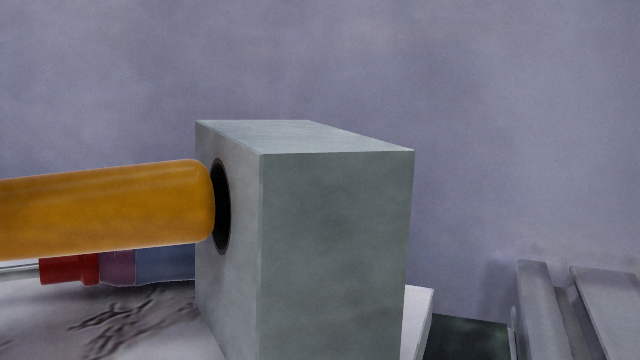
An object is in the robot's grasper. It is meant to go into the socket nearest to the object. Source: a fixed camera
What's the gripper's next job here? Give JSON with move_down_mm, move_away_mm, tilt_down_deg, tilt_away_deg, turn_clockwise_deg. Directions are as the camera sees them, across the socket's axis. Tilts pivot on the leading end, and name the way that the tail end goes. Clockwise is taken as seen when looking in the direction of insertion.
{"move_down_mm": 1.8, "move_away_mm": 3.0, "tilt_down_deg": -3, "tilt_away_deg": -2, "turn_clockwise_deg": 0}
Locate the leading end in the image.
(210, 198)
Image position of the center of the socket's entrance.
(218, 206)
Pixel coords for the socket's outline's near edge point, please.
(229, 206)
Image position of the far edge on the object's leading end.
(203, 199)
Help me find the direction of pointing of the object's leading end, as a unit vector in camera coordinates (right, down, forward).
[0.93, -0.09, 0.36]
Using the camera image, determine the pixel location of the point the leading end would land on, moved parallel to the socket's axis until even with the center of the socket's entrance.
(221, 198)
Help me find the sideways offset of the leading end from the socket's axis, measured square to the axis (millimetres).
3 mm
